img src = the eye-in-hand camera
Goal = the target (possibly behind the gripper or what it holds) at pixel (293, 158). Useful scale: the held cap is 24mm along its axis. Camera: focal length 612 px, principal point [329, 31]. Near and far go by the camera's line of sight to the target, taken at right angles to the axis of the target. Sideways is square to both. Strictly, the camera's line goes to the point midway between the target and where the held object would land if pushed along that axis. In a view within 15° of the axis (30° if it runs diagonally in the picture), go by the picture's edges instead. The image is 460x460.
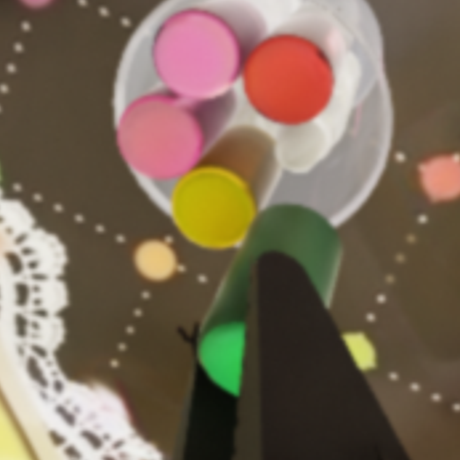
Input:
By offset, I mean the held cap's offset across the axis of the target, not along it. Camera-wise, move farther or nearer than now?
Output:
Nearer
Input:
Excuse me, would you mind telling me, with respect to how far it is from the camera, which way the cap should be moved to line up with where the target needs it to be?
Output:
Nearer the camera
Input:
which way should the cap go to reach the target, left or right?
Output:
left
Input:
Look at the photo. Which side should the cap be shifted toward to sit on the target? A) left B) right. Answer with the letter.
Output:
A
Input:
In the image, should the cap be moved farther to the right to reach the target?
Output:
No
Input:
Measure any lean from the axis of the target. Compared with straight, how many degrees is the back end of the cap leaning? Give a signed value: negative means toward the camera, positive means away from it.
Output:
+12°
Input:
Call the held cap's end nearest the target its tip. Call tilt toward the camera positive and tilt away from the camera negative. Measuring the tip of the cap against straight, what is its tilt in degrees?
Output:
+12°
